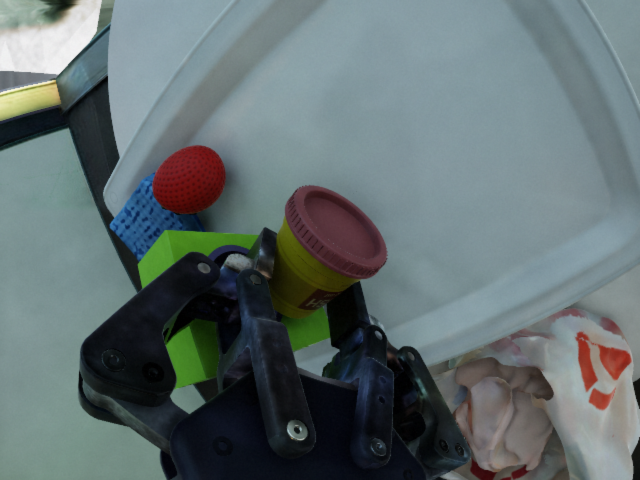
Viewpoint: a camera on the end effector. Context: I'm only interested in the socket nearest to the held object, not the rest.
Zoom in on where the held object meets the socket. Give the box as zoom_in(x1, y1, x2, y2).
zoom_in(170, 160, 410, 400)
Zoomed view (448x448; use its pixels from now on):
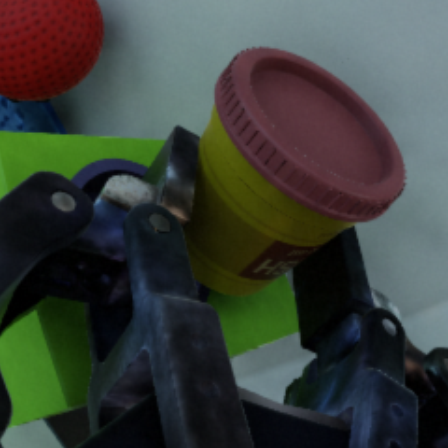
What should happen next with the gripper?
Tilt the held object's back end 15.1 degrees toward the bottom of the picture, pivoting on its leading end. Shift the held object 11.1 mm toward the top of the picture and 20.2 mm toward the viewer. Then guide it straight in.
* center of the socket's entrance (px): (141, 242)
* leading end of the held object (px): (219, 242)
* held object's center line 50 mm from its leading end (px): (323, 118)
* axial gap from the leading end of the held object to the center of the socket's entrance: 6.2 mm
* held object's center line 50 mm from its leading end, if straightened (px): (359, 160)
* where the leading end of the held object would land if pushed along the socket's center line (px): (205, 250)
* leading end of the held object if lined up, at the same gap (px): (155, 232)
